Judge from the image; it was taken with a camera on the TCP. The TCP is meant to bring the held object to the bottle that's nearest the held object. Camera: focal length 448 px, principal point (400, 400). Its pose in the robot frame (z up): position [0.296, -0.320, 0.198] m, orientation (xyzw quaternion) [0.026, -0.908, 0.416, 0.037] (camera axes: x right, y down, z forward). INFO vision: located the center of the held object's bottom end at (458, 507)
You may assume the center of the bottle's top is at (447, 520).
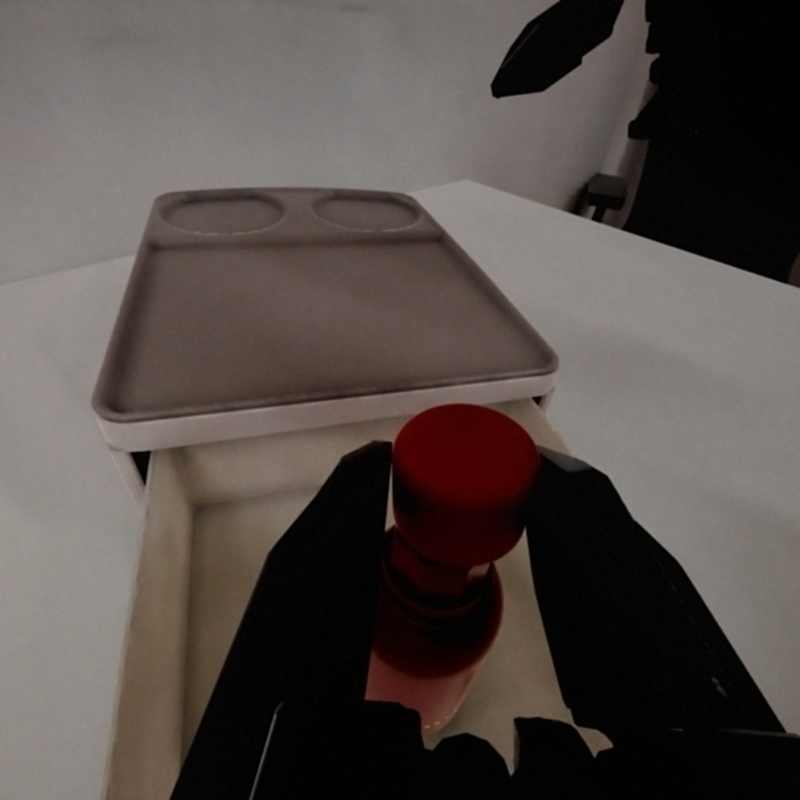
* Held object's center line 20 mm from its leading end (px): (466, 446)
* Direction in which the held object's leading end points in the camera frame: [0.00, 0.77, 0.64]
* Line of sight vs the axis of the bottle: 36 degrees
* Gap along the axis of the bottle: 3.4 mm
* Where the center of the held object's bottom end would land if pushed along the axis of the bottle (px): (455, 515)

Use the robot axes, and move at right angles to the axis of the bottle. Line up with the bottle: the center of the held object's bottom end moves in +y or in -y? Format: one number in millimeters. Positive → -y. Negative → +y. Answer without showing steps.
-1.4

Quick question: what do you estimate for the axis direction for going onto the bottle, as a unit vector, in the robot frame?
[0.00, 0.00, -1.00]

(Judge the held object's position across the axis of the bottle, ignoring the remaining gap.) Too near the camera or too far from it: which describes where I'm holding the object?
Too far from it.

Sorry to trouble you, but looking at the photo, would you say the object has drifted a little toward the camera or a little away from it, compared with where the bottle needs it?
away

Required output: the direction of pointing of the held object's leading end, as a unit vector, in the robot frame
[-0.09, 0.01, -1.00]
